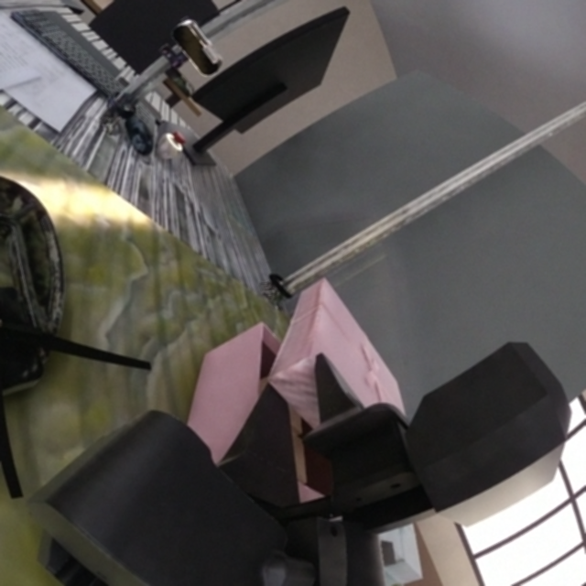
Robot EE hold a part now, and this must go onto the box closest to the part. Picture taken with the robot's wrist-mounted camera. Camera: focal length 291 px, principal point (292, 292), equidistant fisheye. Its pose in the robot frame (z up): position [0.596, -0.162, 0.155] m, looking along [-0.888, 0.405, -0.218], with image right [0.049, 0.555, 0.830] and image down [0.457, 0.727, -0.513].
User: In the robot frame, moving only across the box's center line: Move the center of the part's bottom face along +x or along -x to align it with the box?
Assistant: +x

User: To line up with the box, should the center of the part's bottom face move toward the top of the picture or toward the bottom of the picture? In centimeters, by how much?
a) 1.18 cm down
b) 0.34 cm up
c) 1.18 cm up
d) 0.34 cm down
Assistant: a

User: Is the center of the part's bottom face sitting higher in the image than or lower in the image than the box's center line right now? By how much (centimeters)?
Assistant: 1.18 cm higher

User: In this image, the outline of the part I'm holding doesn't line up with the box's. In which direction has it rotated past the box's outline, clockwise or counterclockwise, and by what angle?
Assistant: Clockwise, 14°.

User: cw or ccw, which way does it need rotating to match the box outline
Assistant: ccw

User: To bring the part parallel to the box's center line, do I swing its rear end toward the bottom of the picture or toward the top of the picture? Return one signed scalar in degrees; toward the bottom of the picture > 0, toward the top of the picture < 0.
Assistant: 0

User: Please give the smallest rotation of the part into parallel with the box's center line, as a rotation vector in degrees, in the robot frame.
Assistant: [-4, -4, 0]

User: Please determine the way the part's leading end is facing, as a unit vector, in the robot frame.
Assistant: [-0.06, 0.07, -1.00]

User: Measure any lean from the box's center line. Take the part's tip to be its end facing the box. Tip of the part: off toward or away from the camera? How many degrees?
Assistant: Away, 5°

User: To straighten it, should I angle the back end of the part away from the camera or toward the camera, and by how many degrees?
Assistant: Away from the camera, 5 degrees
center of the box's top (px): (309, 420)
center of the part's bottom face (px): (342, 390)
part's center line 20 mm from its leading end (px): (362, 379)
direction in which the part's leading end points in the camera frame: [-0.79, 0.53, 0.30]
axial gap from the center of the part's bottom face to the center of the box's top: 3.94 cm
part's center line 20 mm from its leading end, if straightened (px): (363, 379)
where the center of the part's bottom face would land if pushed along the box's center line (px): (303, 408)
